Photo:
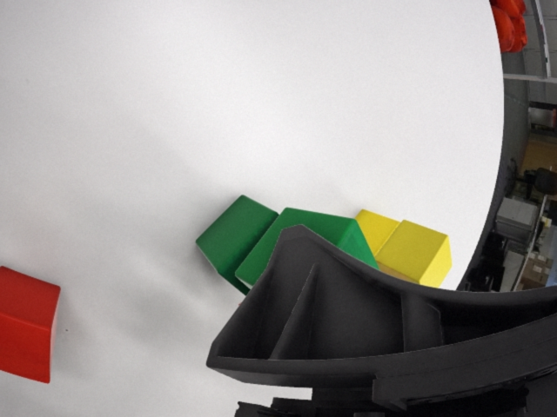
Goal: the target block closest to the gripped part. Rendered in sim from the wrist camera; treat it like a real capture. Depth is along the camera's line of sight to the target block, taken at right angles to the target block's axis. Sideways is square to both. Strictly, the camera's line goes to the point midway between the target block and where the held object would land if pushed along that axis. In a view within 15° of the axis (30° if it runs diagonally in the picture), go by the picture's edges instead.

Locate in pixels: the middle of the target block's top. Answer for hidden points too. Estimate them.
(270, 265)
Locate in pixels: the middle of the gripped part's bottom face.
(281, 263)
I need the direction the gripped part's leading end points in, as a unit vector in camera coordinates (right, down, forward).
[-0.65, -0.11, 0.75]
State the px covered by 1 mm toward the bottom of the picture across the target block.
1.6
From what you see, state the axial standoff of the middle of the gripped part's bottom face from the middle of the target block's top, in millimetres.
7
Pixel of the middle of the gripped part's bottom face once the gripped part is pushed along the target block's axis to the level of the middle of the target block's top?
(276, 258)
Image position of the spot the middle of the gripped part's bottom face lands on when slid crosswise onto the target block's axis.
(276, 270)
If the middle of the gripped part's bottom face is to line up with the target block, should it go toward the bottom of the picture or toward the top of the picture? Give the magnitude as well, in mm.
6 mm down
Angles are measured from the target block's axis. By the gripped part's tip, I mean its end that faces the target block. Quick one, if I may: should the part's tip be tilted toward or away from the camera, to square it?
Away
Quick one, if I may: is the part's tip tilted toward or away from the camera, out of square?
Toward
